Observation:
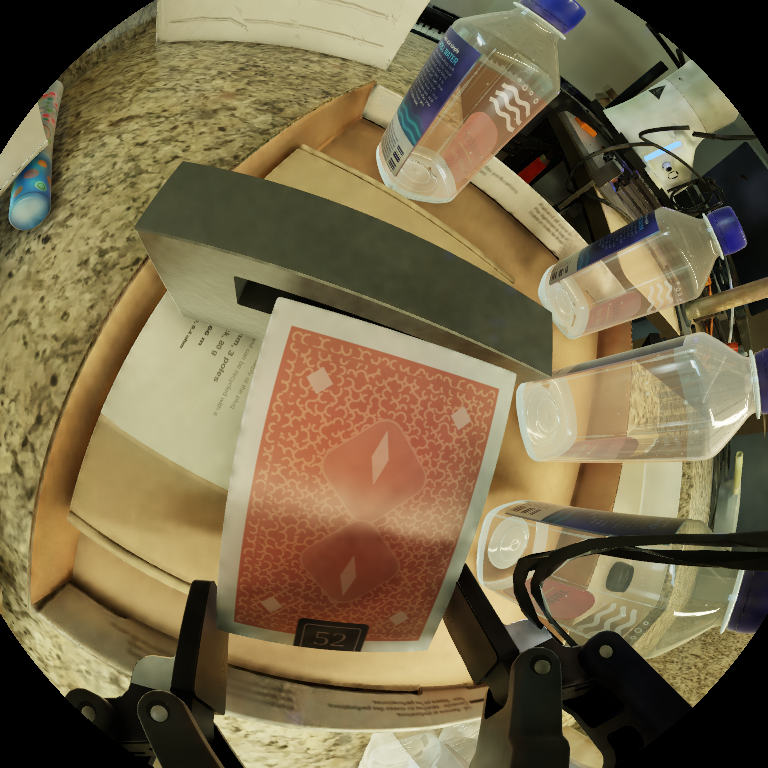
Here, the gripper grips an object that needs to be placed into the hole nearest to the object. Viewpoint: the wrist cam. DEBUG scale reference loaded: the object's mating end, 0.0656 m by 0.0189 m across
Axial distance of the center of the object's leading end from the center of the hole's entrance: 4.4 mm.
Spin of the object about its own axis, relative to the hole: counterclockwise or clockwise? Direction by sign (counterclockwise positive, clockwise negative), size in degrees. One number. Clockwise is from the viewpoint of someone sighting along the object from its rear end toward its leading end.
5.8

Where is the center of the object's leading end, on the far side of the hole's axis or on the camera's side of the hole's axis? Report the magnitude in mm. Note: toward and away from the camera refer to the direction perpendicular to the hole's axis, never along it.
Camera's side, 9 mm
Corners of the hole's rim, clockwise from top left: [233, 274], [453, 351], [422, 364], [237, 304]
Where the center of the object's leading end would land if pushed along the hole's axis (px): [403, 326]
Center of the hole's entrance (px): [341, 324]

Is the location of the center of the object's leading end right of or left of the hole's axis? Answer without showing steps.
Right

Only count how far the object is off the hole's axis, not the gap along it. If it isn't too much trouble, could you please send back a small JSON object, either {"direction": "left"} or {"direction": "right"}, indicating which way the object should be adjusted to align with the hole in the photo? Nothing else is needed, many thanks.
{"direction": "left"}

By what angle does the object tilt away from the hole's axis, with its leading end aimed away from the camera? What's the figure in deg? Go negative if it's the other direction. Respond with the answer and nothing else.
-9.3

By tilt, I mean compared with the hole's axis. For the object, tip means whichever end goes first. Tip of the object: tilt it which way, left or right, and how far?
1.6° to the left
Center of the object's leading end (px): [400, 341]
